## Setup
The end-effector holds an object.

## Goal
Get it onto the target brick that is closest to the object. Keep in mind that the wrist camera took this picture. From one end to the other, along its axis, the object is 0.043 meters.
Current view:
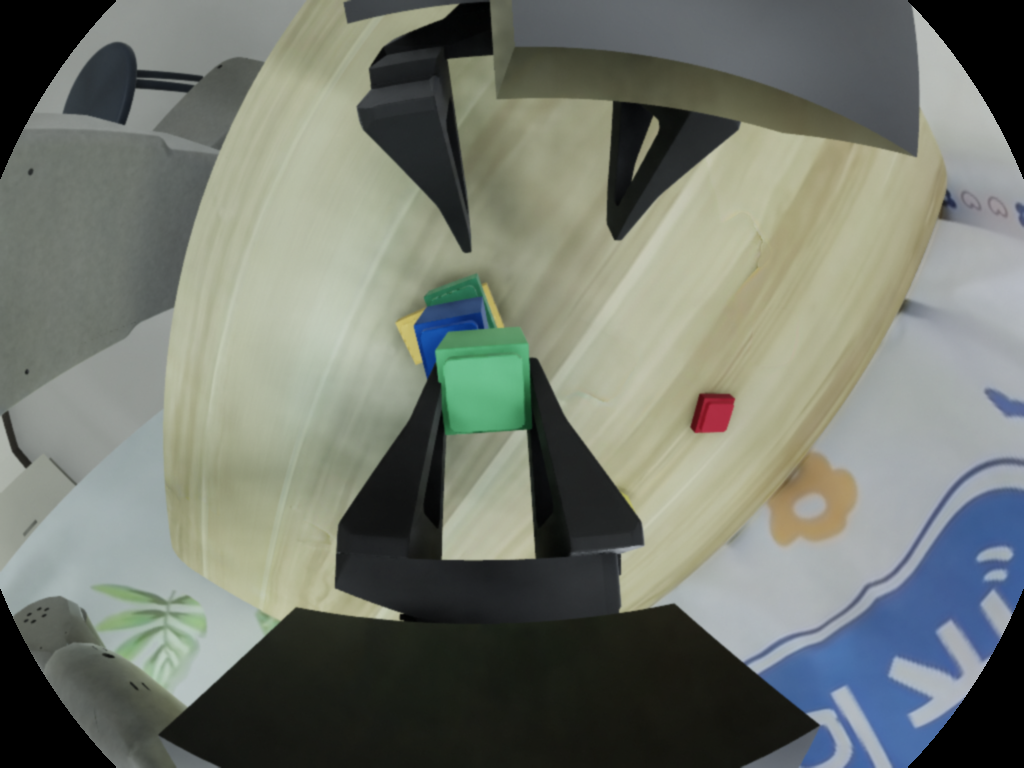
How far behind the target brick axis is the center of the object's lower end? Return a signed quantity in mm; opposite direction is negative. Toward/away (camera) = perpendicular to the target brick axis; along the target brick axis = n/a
0.6
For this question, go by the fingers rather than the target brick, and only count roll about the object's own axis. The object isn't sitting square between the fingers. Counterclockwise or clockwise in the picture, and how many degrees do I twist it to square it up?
Clockwise, 4.4°
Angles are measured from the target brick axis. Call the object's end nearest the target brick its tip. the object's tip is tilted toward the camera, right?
no
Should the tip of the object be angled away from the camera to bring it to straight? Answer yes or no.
no
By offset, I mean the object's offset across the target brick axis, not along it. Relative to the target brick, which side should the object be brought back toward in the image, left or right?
Left
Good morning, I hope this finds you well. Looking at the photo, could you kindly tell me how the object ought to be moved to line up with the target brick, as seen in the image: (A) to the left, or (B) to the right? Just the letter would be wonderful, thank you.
A
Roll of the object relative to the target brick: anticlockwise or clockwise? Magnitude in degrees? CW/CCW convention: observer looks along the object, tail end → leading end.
6.0° clockwise
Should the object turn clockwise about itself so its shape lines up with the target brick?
No
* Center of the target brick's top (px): (452, 354)
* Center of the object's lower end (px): (486, 364)
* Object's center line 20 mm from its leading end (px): (485, 376)
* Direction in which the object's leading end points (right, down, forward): [-0.05, -0.29, 0.95]
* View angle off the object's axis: 14.1°
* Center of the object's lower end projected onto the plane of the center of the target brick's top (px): (486, 360)
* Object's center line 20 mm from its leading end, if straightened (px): (486, 382)
